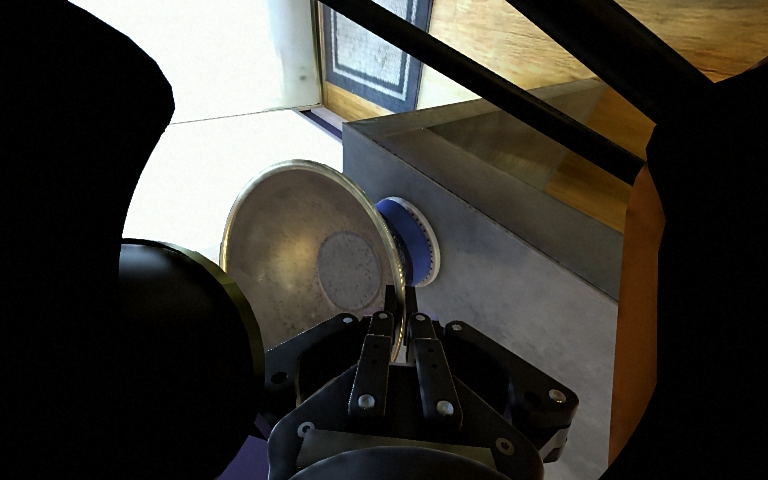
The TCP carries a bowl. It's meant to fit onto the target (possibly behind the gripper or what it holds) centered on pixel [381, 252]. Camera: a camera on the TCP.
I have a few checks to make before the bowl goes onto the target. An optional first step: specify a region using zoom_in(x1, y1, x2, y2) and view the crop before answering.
zoom_in(250, 170, 440, 360)
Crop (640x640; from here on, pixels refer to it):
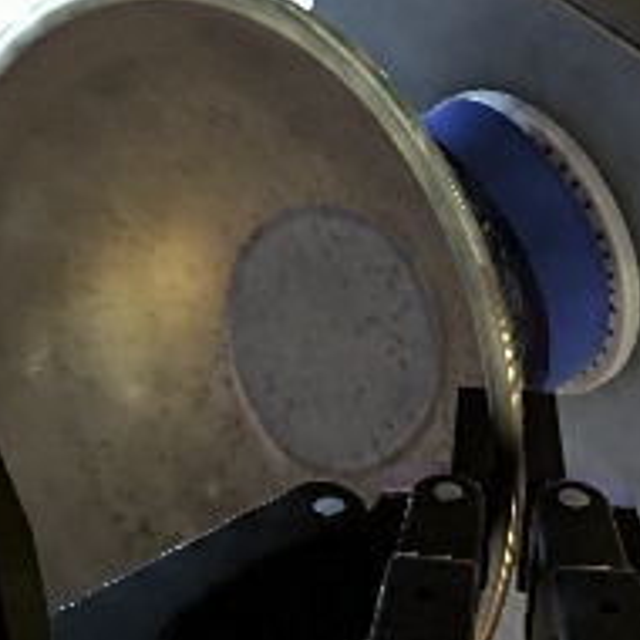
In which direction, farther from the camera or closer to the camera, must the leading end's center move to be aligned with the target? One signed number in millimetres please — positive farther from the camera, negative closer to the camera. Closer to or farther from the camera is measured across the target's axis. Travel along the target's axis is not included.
-20
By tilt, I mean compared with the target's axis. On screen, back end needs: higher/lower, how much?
Lower, 7°
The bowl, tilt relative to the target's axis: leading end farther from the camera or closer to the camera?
farther
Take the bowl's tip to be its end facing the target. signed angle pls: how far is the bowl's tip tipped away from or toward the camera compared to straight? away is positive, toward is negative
+31°
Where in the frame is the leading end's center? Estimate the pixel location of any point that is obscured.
[326, 334]
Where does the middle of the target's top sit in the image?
[442, 276]
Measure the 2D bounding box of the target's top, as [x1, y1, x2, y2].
[354, 132, 551, 416]
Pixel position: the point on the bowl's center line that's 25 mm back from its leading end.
[273, 349]
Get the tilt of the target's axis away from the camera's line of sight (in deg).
61
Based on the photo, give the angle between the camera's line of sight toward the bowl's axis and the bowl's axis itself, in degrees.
38
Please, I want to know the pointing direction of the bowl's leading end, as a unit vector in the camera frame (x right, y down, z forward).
[0.49, -0.08, 0.87]
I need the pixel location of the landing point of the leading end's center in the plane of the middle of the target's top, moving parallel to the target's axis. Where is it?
[414, 288]
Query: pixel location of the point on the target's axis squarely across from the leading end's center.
[349, 324]
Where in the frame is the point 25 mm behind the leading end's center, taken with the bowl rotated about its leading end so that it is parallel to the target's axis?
[255, 371]
